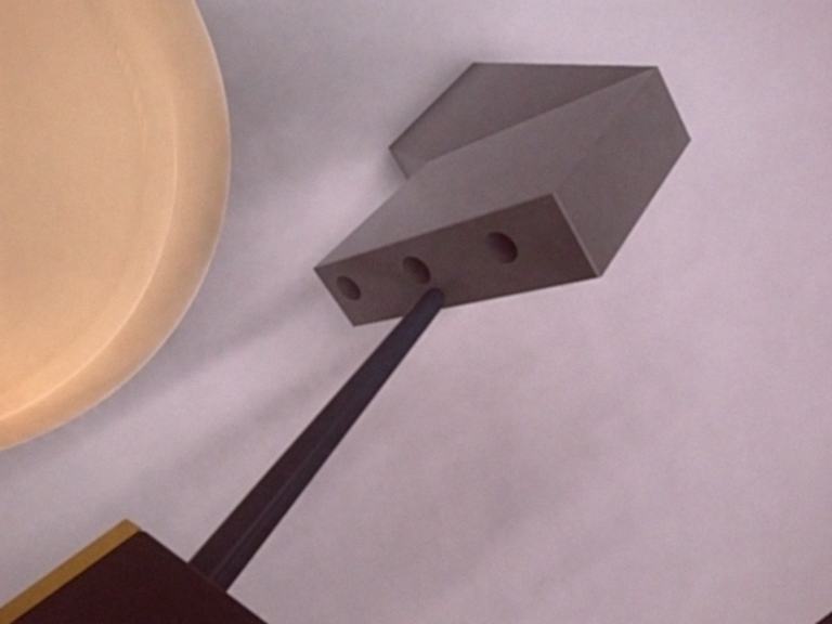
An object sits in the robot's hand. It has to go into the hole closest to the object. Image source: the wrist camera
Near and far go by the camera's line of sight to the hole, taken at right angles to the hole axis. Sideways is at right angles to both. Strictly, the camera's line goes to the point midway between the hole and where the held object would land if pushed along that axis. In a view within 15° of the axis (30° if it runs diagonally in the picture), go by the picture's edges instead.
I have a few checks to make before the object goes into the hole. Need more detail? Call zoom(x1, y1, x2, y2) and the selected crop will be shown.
zoom(340, 210, 510, 380)
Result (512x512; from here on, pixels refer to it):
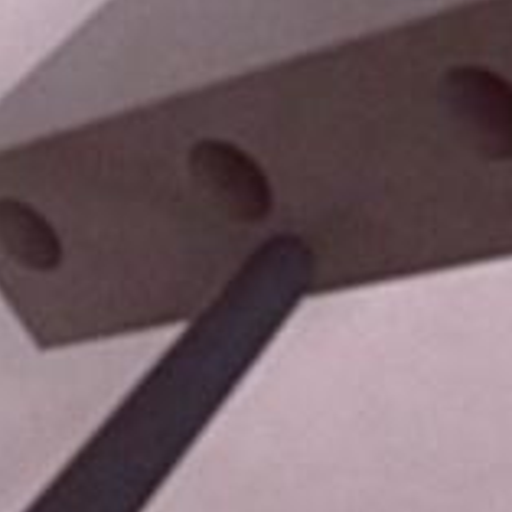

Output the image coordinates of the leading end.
(300, 247)

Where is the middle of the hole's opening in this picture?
(229, 181)

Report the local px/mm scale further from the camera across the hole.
10.0

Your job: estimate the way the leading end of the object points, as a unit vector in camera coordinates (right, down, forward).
[0.54, -0.65, 0.54]

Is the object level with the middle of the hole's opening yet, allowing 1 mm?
Yes

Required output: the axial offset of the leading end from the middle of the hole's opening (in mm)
1 mm

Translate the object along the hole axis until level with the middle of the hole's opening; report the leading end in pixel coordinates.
(304, 242)

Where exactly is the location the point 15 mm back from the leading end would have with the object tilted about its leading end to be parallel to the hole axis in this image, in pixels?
(171, 395)

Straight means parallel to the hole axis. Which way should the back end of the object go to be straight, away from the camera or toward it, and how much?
Toward the camera, 5 degrees.

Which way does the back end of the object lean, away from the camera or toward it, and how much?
Away from the camera, 5 degrees.

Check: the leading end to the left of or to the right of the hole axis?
Right

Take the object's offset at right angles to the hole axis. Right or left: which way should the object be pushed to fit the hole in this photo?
It should be pushed to the left.
